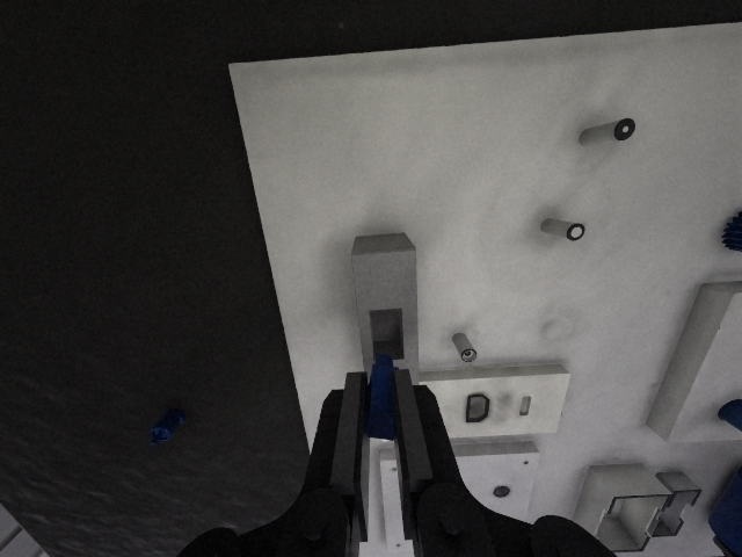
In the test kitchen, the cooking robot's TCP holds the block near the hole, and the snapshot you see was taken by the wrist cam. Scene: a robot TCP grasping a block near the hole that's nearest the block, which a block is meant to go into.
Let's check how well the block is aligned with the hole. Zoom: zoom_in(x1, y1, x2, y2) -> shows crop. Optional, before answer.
zoom_in(290, 280, 500, 490)
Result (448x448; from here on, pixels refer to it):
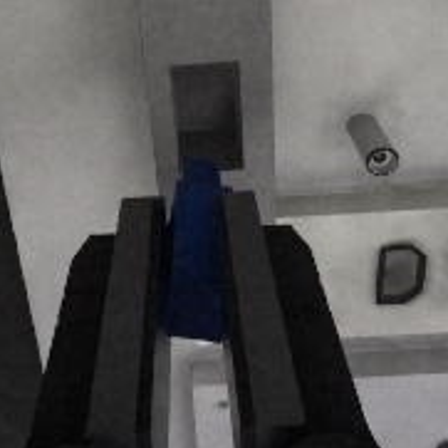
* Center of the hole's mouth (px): (207, 119)
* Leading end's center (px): (192, 202)
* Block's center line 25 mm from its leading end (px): (196, 309)
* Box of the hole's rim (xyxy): [168, 60, 244, 174]
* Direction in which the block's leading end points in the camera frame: [0.01, -0.24, 0.97]
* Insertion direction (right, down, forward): [0.00, -0.34, 0.94]
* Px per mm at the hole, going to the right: 5.0
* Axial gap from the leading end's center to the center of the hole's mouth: 12.4 mm
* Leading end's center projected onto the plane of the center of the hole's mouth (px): (190, 160)
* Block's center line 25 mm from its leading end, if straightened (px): (199, 324)
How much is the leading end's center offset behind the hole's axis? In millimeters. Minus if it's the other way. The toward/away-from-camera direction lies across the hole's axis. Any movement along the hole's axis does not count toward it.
+9.4
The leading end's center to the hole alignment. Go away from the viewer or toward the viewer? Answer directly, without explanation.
Toward
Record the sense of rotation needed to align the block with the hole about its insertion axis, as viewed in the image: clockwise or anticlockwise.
anticlockwise
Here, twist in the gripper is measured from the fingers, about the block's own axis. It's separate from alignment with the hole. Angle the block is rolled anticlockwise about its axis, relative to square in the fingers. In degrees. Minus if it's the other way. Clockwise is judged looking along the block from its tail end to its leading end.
-12
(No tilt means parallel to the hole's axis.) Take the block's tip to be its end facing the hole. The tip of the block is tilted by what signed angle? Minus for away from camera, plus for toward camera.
-6°
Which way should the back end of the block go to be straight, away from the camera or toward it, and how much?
Away from the camera, 6 degrees.
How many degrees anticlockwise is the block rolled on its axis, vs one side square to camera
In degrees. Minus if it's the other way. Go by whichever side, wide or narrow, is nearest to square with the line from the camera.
-11
